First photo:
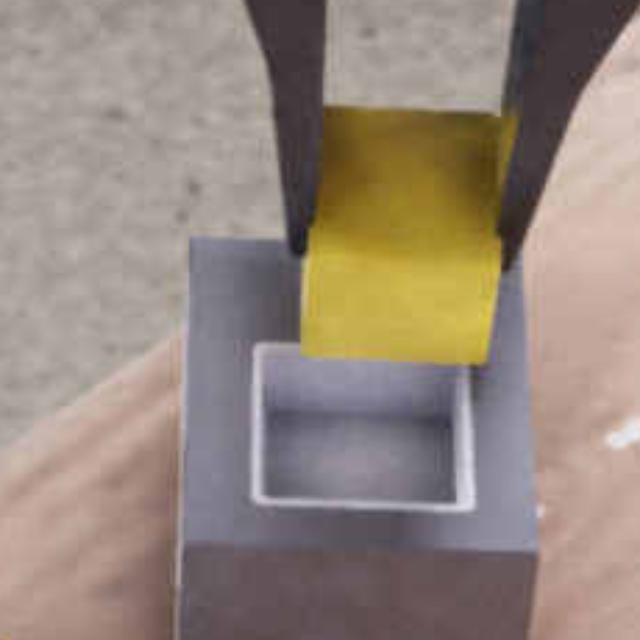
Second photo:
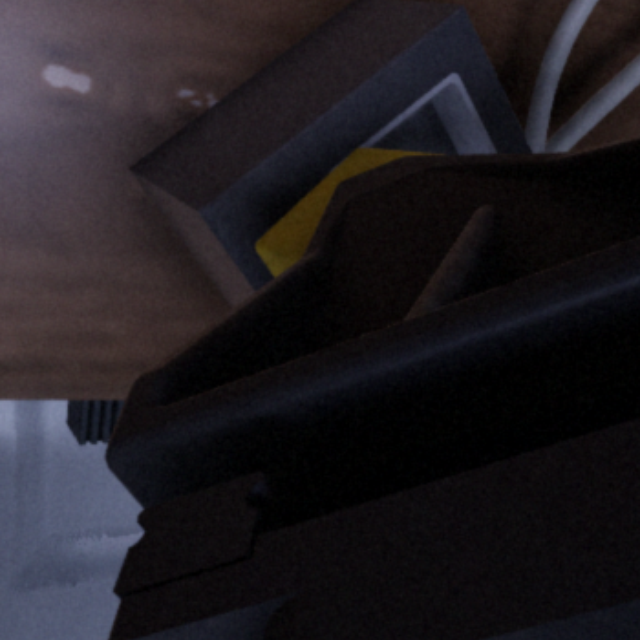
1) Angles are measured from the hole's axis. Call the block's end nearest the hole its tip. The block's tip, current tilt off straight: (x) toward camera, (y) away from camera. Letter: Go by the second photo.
x
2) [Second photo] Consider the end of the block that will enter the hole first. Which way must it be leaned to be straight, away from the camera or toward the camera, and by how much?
Away from the camera, 6°
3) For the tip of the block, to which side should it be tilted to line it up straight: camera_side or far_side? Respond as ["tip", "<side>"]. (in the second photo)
["tip", "far_side"]
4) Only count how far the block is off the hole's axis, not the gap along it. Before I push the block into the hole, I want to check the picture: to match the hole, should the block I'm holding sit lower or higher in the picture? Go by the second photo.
higher
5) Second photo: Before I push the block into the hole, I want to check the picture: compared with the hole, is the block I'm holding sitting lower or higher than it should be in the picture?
lower
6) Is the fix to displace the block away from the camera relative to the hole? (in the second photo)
Yes
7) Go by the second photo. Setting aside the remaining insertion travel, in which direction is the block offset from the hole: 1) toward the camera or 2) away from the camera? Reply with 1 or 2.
1
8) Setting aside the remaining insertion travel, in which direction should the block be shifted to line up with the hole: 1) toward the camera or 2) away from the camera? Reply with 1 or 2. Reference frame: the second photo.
2
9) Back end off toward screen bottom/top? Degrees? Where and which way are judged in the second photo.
Toward screen top, 9°
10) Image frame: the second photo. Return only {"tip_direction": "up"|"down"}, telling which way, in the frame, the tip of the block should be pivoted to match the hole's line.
{"tip_direction": "up"}
